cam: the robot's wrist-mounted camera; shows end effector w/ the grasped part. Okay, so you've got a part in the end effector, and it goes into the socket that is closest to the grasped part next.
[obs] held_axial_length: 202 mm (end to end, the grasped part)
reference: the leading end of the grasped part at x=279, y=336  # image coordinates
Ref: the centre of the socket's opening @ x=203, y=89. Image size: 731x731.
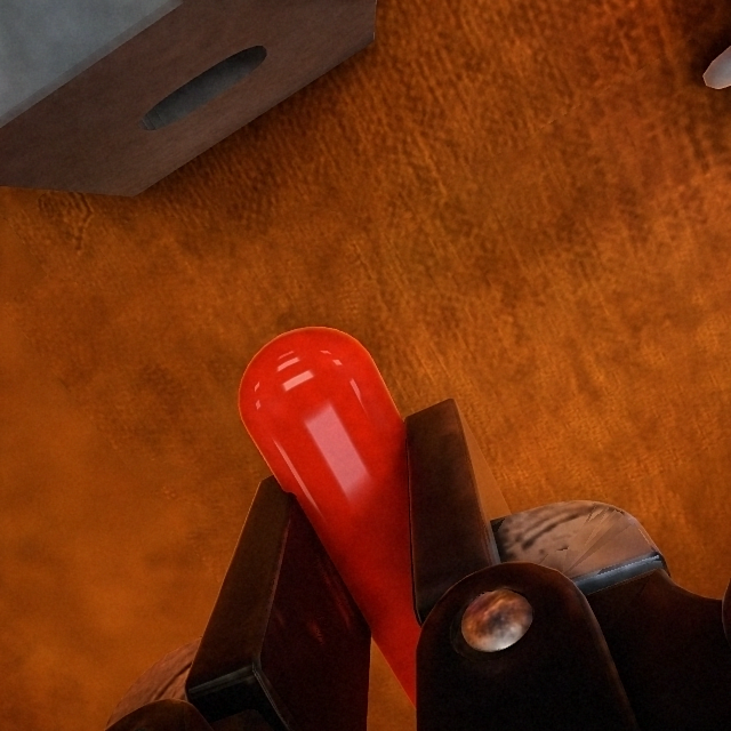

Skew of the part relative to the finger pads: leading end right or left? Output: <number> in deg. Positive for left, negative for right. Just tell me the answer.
0
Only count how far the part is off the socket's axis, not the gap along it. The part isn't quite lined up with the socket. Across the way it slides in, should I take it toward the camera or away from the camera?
away
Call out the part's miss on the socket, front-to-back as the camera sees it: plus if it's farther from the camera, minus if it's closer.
-10 mm
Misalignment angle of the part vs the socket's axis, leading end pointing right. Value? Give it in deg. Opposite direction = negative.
4
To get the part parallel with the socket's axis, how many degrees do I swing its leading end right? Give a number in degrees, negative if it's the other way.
-4
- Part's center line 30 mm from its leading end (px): x=386, y=534
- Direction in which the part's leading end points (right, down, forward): [-0.45, -0.87, -0.21]
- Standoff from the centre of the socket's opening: 31 mm
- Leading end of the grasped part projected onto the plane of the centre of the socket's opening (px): x=130, y=102
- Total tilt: 4°
